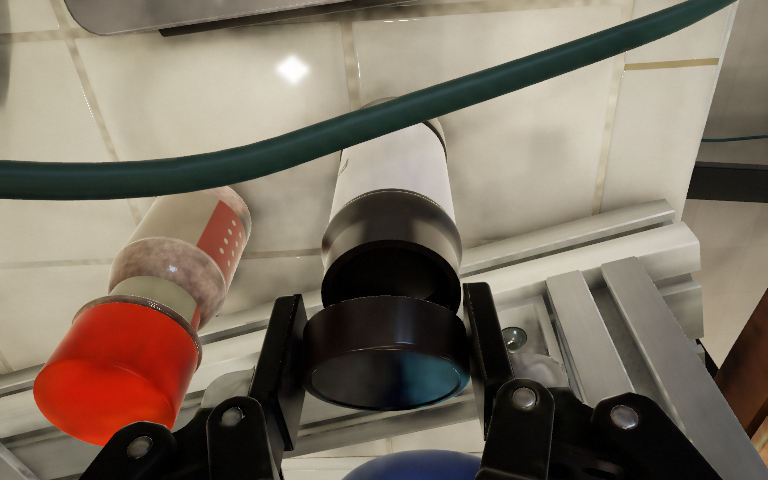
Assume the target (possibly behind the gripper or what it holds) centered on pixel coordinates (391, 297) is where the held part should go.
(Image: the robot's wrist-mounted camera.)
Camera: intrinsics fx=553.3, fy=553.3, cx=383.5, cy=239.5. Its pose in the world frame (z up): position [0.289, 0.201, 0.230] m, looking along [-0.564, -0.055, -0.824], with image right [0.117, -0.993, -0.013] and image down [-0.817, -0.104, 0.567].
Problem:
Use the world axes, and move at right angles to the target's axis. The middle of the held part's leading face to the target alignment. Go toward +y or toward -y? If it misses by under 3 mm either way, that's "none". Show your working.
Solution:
Move to the right ≈ 1.7 mm, along [0.11, -0.99, 0.00]
Move further from the camera ≈ -6.0 mm, along [-0.99, -0.11, 0.00]
y: 1.7 × -0.99 + -6.0 × -0.11 = -1.0 mm
Final answer: none
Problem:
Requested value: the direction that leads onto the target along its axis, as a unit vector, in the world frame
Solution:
[0.00, 0.00, -1.00]
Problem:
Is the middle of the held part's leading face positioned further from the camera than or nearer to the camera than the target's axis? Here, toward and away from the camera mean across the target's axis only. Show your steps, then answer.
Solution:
Leading end at [384, 335], target at [391, 297]
Gap along the axis ≈ 9.3 mm
Pushed straight on, it lands at [385, 313]
Its miss has a component of 15.7 px further from the camera
Scale that way ≈ 2.62 px/mm
Offset = 15.7 / 2.62 = 6.0 mm
Final answer: Further
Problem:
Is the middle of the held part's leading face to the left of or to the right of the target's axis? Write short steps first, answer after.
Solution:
Leading end at [384, 335], target at [391, 297]
Gap along the axis ≈ 9.3 mm
Pushed straight on, it lands at [385, 313]
Its miss has a component of 5.9 px to the left
Scale that way ≈ 3.47 px/mm
Offset = 5.9 / 3.47 = 1.7 mm
Final answer: Left
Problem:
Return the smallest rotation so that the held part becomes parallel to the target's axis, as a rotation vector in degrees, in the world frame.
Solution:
[-3, 19, 0]
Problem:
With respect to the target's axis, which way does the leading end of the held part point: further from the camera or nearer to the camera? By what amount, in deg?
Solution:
Nearer, 20°
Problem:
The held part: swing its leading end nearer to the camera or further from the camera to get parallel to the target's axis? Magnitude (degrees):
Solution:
Further, 20°
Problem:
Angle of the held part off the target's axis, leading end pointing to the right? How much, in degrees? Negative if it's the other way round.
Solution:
-1
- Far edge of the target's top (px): [390, 348]
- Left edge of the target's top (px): [320, 296]
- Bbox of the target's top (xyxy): [320, 240, 461, 347]
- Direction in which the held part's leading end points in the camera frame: [-0.01, -0.81, 0.59]
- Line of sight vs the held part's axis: 64°
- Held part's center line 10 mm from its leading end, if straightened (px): [384, 362]
